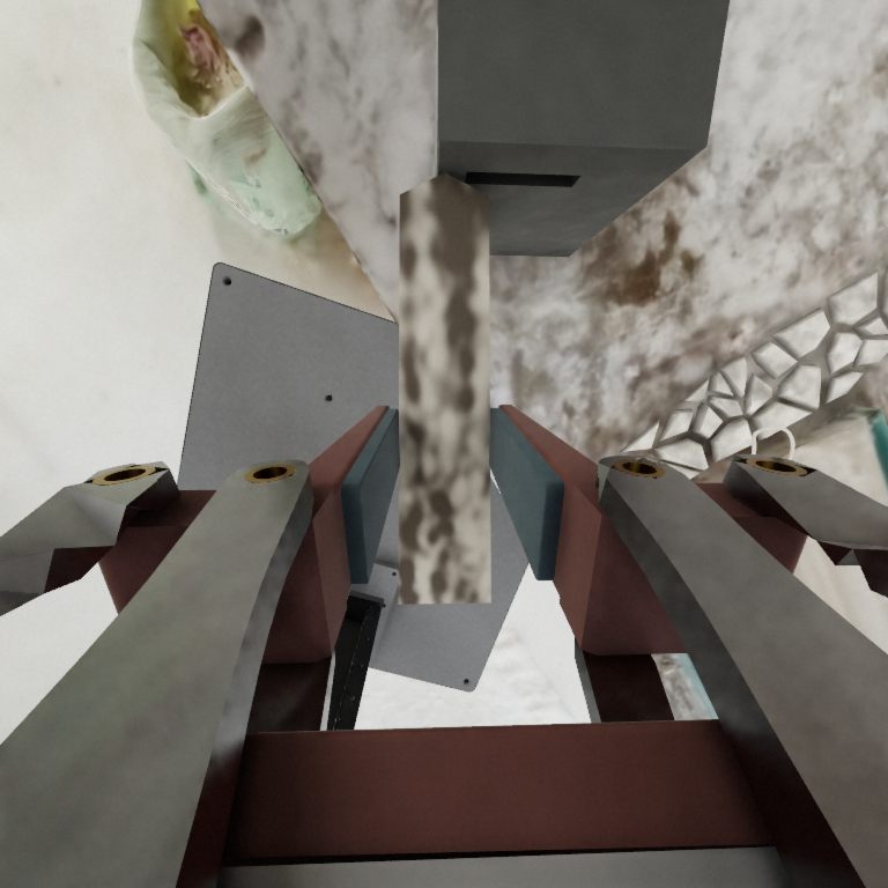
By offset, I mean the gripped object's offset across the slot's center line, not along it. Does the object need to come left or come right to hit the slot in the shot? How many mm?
Right, 21 mm
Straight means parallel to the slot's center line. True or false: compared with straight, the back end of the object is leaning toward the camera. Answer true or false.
false
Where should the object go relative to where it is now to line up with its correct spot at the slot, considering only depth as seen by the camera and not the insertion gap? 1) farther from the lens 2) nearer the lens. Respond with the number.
1
